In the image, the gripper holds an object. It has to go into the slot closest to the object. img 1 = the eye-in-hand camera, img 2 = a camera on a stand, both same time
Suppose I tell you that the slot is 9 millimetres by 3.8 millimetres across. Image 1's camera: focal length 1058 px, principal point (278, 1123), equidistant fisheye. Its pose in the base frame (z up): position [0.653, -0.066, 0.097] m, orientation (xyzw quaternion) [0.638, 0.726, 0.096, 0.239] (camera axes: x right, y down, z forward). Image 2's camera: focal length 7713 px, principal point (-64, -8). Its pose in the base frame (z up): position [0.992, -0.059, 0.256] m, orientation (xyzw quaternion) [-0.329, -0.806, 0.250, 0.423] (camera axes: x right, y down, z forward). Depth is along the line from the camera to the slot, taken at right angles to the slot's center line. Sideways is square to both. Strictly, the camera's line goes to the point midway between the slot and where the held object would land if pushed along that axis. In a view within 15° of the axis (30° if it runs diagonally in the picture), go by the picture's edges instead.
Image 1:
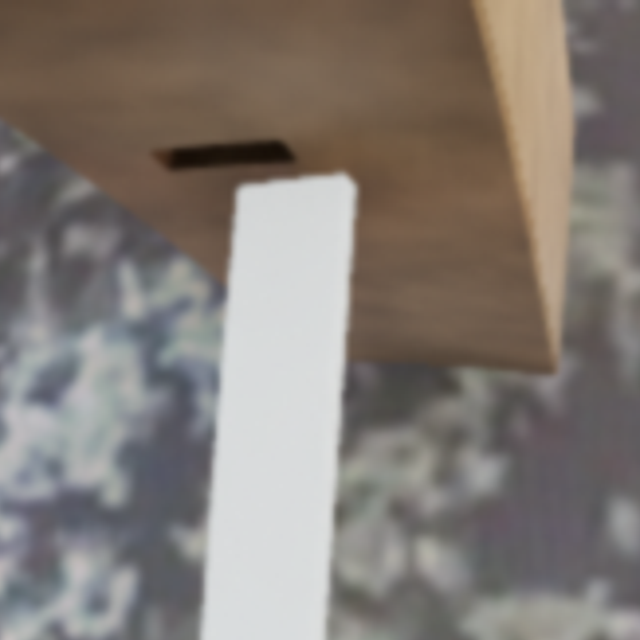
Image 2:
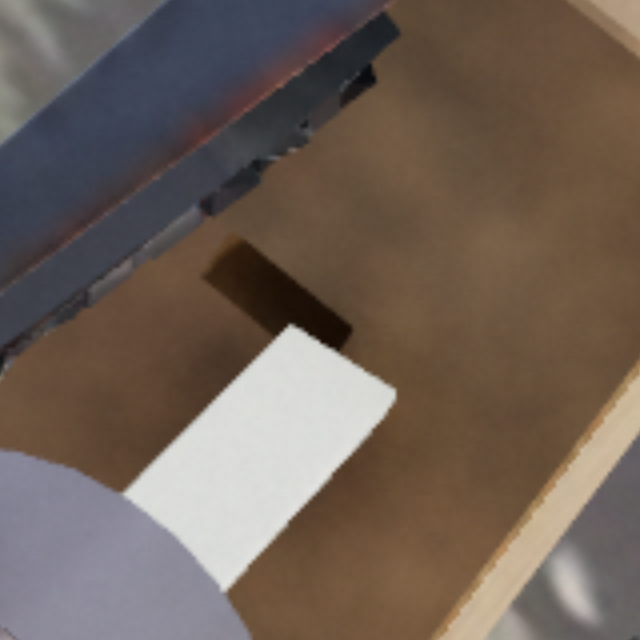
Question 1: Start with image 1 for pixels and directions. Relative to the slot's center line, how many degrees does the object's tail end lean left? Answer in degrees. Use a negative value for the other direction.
0
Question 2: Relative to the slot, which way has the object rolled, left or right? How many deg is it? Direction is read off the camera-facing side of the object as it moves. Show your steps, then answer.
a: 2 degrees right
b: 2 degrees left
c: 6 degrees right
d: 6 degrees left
Across its leading end, its midline runs from (242, 192) to (352, 179)
Matched to the slot, that would run from (240, 189) to (353, 181)
So it's rolled about 6° left
Final answer: d
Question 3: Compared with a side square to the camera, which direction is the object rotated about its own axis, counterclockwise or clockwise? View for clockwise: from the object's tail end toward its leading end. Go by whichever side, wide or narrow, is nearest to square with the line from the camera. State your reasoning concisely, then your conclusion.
Across its leading end, its midline runs from (242, 192) to (352, 179)
Square to the camera, that would run from (238, 181) to (354, 189)
So it's rolled about 23° counterclockwise
Final answer: counterclockwise
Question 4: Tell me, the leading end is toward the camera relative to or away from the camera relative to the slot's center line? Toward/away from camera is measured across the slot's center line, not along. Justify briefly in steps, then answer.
Image 1: leading end at (296, 185), slot at (223, 155)
Image 2: leading end at (336, 370), slot at (276, 302)
Let g be the gap along the axis, d the offset away from image 1's camera, and s the offset to the right in image 1
s ≈ 4.8 mm
In image 1 it looks 1.7 mm out along the axis: 0.91 g + 0.41 d - 0.01 s = 1.7
In image 2 it looks 0.1 mm out along the axis: 0.52 g + 0.84 d + 0.13 s = 0.1
Solving: g = 3.1 mm, d = -2.5 mm
Final answer: toward
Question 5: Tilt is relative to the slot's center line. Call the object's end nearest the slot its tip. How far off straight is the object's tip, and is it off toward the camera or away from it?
8°, away from the camera
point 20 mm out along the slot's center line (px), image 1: (200, 423)
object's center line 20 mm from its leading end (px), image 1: (275, 458)
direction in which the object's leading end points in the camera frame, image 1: [0.07, -0.94, -0.35]
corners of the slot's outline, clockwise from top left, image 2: (231, 229), (355, 328), (322, 375), (198, 276)
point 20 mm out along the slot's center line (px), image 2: (133, 432)
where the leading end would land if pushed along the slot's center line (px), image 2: (357, 351)
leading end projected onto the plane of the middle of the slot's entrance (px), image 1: (300, 145)
